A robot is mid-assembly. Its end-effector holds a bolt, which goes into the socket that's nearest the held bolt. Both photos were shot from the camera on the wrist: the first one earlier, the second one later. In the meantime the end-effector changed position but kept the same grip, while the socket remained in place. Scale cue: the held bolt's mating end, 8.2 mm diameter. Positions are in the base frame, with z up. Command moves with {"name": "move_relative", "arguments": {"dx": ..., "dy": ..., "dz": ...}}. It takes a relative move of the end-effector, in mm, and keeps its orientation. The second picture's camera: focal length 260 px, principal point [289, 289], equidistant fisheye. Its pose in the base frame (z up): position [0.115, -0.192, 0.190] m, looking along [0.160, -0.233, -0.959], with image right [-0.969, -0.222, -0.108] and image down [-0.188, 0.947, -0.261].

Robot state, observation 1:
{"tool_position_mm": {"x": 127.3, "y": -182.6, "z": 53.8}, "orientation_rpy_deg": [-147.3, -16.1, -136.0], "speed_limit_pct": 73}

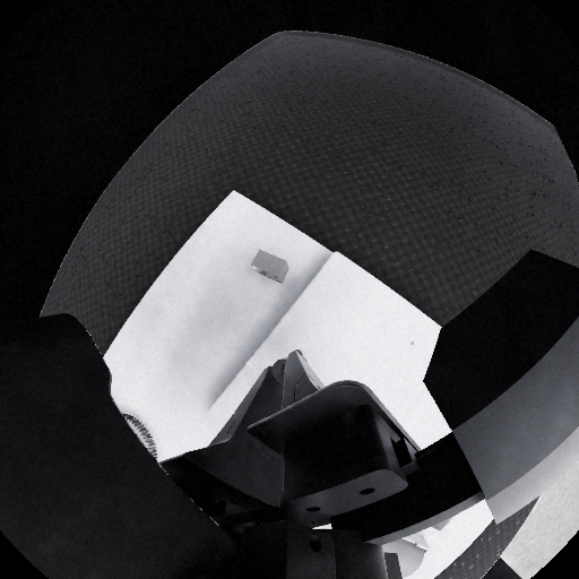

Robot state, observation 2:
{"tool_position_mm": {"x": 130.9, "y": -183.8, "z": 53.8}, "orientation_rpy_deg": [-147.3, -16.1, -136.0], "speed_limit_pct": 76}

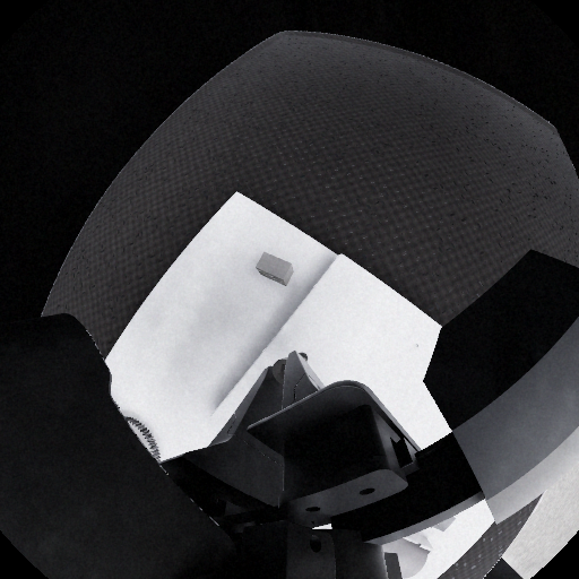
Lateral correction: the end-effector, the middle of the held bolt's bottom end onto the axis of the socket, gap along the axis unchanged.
{"name": "move_relative", "arguments": {"dx": 1.8, "dy": -2.5, "dz": 0.0}}
